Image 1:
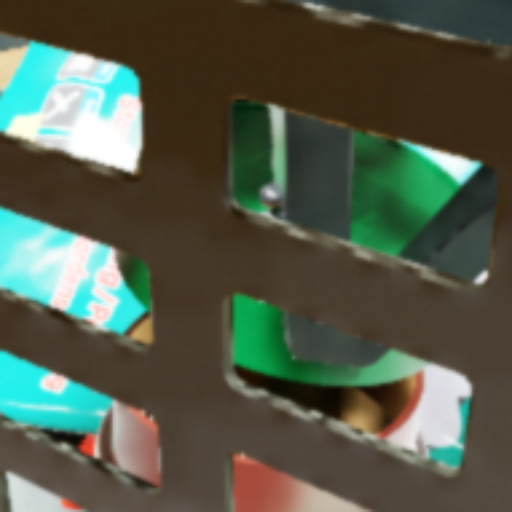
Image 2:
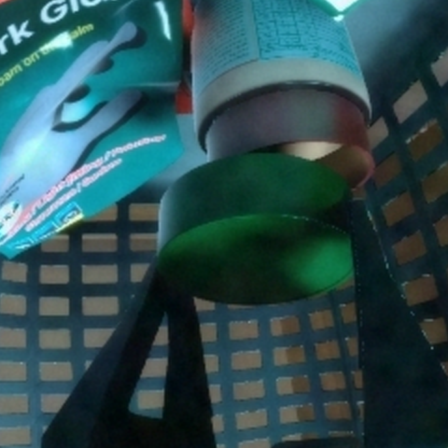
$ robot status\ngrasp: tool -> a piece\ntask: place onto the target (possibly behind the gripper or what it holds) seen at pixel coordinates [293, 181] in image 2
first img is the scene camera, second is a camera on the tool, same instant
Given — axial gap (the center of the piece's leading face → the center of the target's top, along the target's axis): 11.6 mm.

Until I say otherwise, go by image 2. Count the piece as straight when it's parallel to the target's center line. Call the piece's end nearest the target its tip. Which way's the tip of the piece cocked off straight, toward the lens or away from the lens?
Away
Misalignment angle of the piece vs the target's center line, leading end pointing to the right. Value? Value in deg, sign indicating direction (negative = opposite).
2
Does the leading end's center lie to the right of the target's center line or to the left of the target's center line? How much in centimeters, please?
left, 1.39 cm
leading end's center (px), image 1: (281, 277)
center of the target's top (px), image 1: (264, 365)
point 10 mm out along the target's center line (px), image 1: (267, 323)
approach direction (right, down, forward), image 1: [0.09, 0.79, 0.61]
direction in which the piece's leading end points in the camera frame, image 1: [-0.14, 0.76, 0.63]
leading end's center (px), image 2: (257, 216)
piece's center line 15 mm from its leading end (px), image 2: (259, 255)
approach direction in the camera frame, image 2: [-0.10, -0.94, 0.32]
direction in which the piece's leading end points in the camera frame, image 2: [-0.03, -0.86, 0.52]
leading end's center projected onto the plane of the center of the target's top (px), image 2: (254, 185)
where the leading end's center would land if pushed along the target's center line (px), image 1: (277, 325)
